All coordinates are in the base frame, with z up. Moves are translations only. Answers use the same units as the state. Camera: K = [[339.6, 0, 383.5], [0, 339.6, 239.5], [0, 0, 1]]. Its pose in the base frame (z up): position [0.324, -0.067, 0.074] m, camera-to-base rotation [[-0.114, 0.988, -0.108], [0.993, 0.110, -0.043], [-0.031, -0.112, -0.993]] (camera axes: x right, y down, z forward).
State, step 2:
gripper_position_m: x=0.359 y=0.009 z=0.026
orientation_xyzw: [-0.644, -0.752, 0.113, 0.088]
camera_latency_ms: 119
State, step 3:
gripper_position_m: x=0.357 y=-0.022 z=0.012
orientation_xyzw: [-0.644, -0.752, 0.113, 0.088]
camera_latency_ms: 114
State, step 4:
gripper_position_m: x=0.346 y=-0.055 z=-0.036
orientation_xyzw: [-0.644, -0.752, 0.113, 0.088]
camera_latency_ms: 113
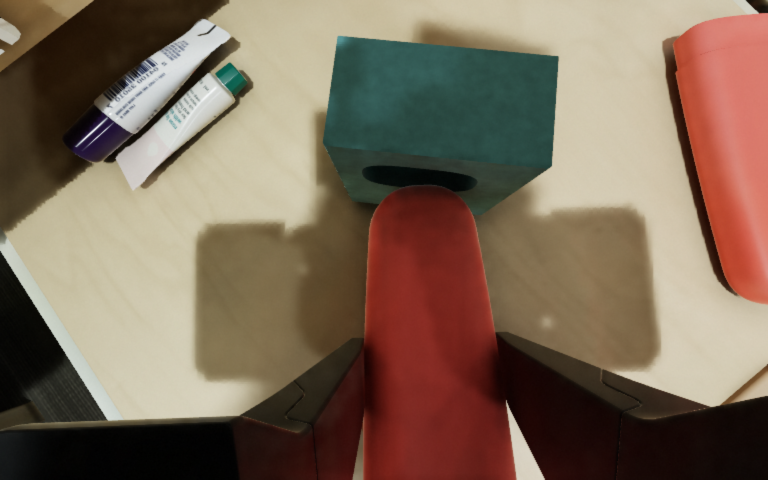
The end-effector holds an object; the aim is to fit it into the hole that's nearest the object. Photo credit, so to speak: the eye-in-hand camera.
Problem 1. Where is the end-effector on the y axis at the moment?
-0.055 m
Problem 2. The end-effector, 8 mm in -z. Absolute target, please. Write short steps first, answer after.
Now at x=0.346 y=-0.055 z=-0.036
Move by x=0.000 y=0.000 z=-0.008
x: 0.346 + 0.000 = 0.346
y: -0.055 + 0.000 = -0.055
z: -0.036 - 0.008 = -0.044
Answer: x=0.346 y=-0.055 z=-0.044
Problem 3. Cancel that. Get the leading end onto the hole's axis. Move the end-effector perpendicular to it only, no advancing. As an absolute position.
x=0.346 y=-0.056 z=-0.029
